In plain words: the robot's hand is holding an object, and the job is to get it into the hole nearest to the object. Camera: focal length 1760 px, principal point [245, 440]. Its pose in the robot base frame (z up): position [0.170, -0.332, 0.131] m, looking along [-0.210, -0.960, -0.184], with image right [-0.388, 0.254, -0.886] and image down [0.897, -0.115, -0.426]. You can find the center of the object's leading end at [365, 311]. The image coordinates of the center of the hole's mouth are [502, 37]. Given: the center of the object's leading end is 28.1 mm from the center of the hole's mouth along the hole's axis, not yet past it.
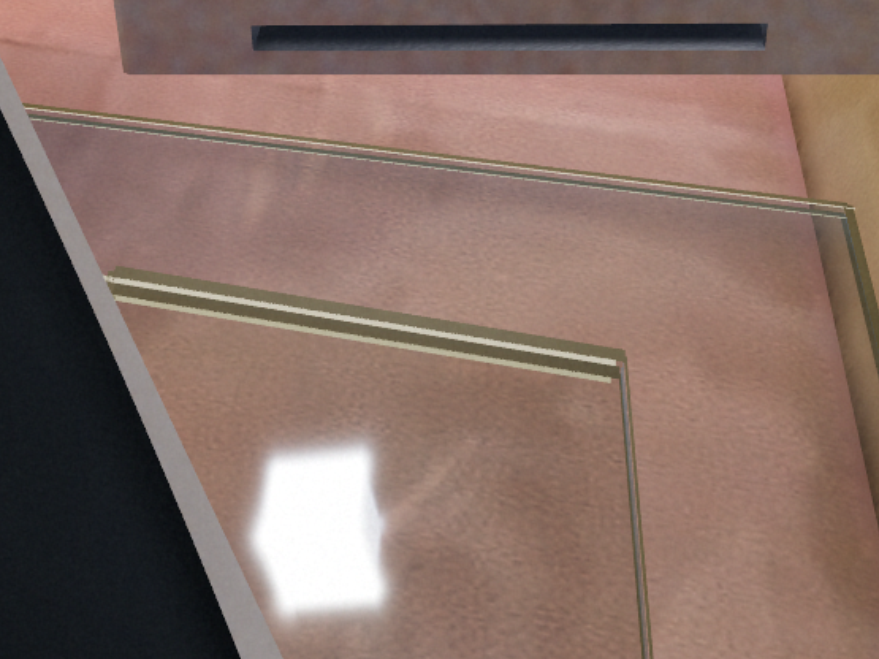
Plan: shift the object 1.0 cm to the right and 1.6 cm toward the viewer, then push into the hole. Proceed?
No. Twist the object 10.4 degrees anticlockwise, as seen from its rear end. Then make that move, and slide it straight in.
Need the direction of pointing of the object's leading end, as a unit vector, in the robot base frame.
[-0.78, -0.62, 0.03]
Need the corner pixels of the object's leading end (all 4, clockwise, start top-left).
[110, 264], [624, 342], [619, 359], [109, 282]
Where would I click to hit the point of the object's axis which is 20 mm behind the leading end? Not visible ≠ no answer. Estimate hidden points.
[349, 445]
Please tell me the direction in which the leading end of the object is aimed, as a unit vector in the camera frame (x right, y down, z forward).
[0.12, -0.65, 0.75]
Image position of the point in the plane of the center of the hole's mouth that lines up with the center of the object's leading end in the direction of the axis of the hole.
[390, 161]
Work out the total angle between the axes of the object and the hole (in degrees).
1.9
